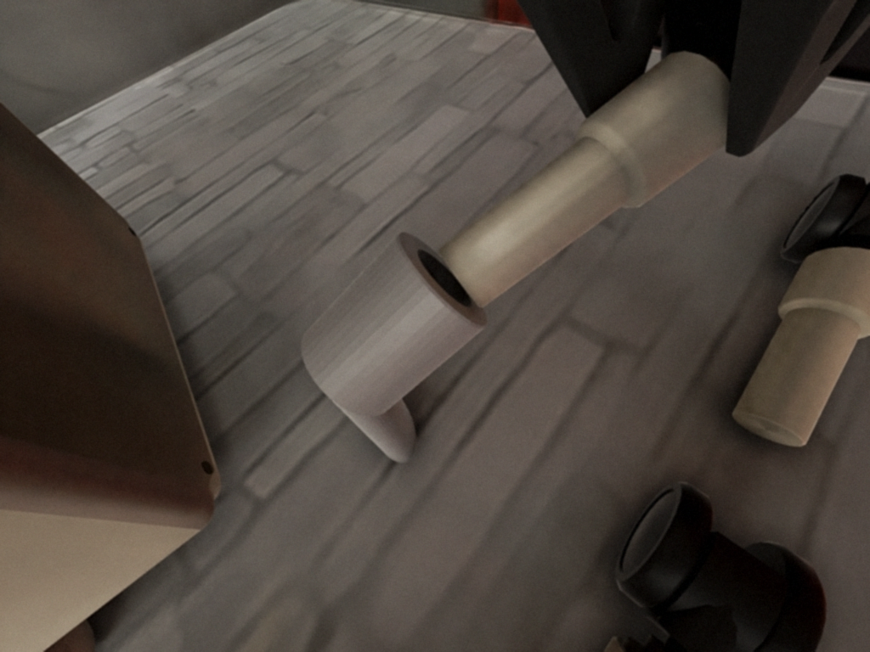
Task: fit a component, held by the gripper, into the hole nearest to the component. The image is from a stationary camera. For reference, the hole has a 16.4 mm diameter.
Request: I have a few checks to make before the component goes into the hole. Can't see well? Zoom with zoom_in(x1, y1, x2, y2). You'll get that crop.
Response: zoom_in(390, 0, 830, 440)
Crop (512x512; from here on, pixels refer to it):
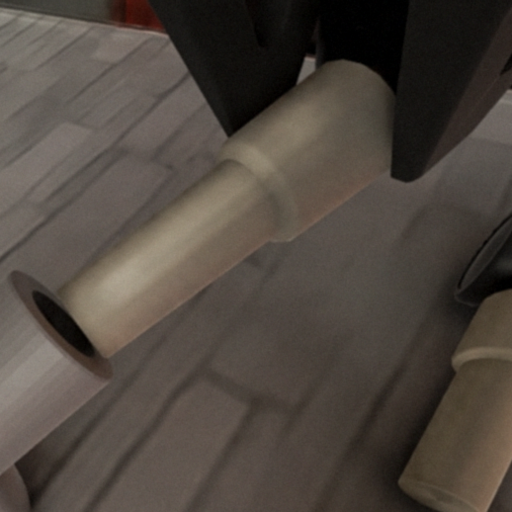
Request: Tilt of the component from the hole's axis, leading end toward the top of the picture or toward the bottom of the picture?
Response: Up
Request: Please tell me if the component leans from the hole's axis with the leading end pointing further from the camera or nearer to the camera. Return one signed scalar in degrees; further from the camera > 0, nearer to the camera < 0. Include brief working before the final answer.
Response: If it were straight, the component would be seen about 79° from end-on
It's seen about 88° from end-on
Its back end leans 88 - 79 = 9° further from the camera, so its leading end points nearer to the camera
So: -9
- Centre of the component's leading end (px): [80, 325]
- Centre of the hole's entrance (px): [64, 323]
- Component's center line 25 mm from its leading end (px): [194, 239]
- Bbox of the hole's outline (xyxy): [32, 290, 94, 357]
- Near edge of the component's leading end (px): [80, 327]
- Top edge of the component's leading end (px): [54, 291]
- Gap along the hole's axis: 1.7 mm
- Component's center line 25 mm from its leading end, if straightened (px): [188, 224]
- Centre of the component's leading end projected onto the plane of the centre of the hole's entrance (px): [73, 331]
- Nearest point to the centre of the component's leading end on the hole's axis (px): [71, 317]
